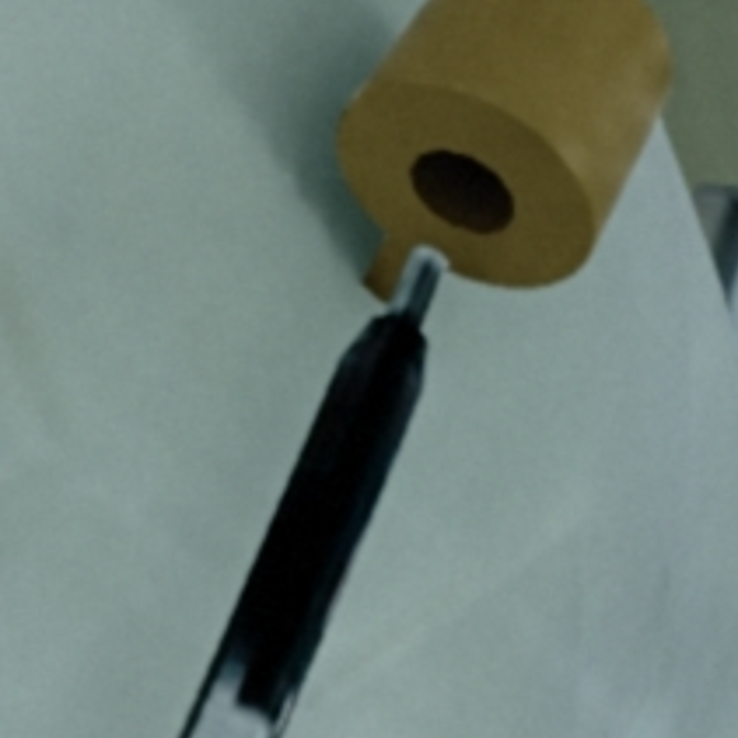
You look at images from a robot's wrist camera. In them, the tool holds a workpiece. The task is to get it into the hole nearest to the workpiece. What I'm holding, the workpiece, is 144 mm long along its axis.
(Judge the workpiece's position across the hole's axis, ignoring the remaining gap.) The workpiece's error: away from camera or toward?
Away from the camera.

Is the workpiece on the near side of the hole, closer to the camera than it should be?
No

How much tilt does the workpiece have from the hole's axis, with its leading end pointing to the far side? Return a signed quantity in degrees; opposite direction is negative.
-3.7

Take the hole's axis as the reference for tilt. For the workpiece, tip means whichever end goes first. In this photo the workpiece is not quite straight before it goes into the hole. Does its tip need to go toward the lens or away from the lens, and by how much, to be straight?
Away from the lens, 3.7°

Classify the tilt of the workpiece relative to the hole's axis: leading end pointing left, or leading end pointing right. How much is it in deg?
Left, 7.5°

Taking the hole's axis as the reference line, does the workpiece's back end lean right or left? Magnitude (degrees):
Right, 7.5°

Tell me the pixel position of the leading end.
(428, 257)

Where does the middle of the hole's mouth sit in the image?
(461, 193)

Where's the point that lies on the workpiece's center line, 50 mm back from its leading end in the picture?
(275, 629)

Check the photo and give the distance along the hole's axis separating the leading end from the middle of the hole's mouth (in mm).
10.4 mm

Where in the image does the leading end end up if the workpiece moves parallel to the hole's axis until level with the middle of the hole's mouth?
(462, 202)

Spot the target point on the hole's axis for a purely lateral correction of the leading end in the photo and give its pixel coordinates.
(428, 248)
